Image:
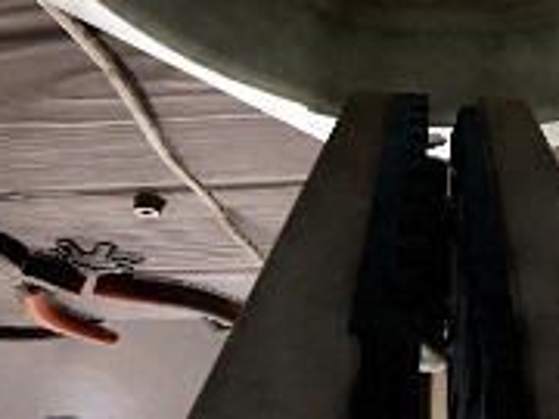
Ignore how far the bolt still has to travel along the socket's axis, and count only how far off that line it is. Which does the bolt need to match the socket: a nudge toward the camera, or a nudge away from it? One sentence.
It needs a nudge away from the camera.
